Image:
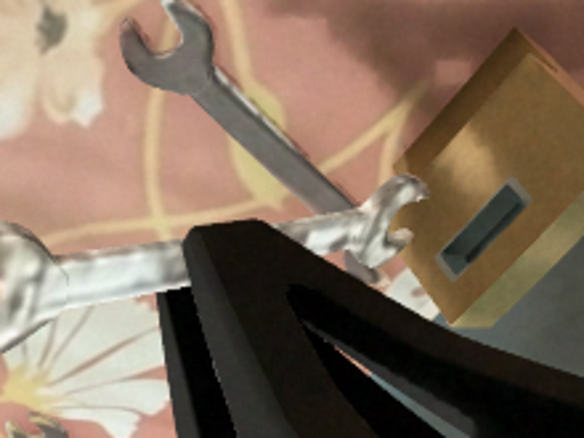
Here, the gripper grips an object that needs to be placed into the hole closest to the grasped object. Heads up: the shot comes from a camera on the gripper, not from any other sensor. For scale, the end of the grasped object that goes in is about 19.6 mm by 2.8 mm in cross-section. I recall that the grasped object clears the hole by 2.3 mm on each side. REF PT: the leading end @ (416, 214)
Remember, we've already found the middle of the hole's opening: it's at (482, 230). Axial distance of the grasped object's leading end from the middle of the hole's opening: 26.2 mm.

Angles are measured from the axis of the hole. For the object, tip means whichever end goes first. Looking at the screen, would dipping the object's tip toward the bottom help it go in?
Yes
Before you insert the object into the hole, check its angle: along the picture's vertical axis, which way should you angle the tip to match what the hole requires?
Down
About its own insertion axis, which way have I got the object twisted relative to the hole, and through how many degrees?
Counterclockwise, through 17 degrees.
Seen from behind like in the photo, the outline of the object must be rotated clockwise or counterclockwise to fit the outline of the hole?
clockwise
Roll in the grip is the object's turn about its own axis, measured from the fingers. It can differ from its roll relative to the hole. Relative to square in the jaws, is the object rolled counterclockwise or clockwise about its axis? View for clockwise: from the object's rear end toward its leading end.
counterclockwise
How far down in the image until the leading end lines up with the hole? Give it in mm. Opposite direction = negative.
0
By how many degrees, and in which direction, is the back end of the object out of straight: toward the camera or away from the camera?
6°, toward the camera
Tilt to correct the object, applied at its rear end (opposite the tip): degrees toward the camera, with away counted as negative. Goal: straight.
-6°
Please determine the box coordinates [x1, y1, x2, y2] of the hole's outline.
[439, 182, 526, 276]
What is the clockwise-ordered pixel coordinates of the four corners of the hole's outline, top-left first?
(507, 182), (526, 204), (456, 276), (439, 254)
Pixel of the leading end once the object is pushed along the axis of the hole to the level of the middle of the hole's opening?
(480, 229)
